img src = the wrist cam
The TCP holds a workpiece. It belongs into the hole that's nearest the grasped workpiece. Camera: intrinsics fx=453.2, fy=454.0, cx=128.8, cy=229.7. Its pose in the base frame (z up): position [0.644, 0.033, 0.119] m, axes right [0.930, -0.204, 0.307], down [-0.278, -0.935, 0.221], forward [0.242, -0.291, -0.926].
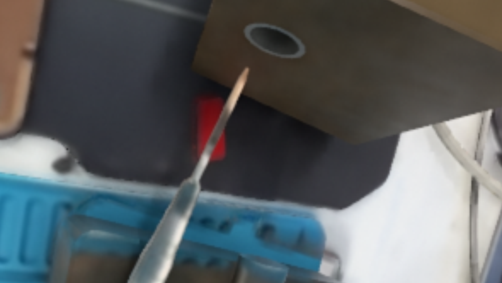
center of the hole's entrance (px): (274, 41)
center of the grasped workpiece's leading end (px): (247, 67)
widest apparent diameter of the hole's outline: 52 px
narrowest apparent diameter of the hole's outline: 22 px
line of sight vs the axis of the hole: 68°
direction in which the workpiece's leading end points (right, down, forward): [0.41, -0.90, -0.15]
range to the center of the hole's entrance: 9.4 cm
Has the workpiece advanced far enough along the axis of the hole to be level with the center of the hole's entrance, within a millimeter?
no
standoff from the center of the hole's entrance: 4.8 mm
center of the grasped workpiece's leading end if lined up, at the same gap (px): (262, 65)
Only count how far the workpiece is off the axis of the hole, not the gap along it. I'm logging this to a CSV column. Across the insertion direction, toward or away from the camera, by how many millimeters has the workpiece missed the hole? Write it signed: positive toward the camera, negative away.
-3.9
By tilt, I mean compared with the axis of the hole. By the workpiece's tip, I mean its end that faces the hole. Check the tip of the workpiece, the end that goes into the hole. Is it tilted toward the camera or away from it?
Toward the camera
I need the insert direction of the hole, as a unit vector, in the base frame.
[0.62, 0.78, 0.00]
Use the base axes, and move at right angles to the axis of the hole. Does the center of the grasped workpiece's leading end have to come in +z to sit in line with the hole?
yes
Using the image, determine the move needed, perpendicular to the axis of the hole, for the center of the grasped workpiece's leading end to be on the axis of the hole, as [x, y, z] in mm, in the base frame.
[0.3, -0.2, 4.6]
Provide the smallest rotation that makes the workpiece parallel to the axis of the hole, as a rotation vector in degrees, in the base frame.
[-3, 2, -2]
